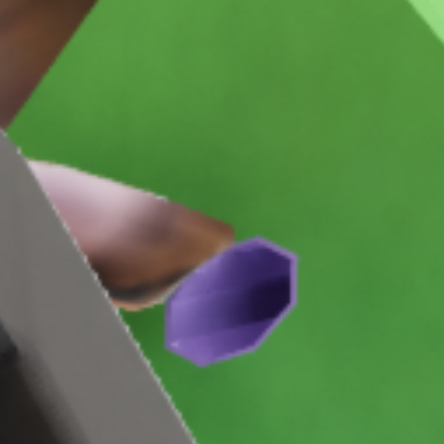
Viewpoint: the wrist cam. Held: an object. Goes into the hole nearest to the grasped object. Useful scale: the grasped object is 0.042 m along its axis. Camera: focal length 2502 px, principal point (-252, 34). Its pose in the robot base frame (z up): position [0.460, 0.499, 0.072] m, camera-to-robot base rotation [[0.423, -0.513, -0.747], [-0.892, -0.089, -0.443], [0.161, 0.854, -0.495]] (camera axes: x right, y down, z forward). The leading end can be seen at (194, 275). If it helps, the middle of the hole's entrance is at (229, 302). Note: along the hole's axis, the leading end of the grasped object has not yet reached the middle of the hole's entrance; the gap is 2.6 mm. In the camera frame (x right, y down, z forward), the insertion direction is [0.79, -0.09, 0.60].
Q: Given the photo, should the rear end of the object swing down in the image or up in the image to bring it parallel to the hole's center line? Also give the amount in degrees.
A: 20° down

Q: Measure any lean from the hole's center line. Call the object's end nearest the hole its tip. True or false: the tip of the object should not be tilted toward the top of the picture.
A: False

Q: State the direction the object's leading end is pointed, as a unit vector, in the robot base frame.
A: [-0.29, -0.96, 0.05]

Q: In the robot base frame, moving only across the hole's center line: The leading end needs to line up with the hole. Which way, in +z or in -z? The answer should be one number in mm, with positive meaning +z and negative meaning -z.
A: 1.3

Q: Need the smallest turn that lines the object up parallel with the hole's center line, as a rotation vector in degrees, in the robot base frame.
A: [17, -5, 13]

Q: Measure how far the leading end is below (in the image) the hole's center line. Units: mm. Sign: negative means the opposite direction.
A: -1.6

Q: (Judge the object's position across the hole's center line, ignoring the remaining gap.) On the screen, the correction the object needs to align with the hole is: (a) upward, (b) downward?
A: (b) downward

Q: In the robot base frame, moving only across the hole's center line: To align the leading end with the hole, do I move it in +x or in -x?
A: -x

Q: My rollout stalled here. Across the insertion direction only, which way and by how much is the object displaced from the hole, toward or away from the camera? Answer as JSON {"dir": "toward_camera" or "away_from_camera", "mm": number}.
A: {"dir": "toward_camera", "mm": 0.7}

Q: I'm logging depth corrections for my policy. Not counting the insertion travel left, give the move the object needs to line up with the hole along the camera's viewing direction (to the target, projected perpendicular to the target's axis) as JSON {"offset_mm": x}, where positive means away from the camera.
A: {"offset_mm": 0.7}

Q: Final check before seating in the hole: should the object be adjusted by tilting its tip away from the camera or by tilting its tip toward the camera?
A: It should be adjusted by tilting its tip 8° toward the camera.
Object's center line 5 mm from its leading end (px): (127, 252)
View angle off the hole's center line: 43°
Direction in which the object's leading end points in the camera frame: [0.74, 0.27, 0.62]
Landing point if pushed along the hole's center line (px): (231, 267)
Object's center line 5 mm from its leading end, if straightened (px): (121, 292)
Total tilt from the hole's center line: 21°
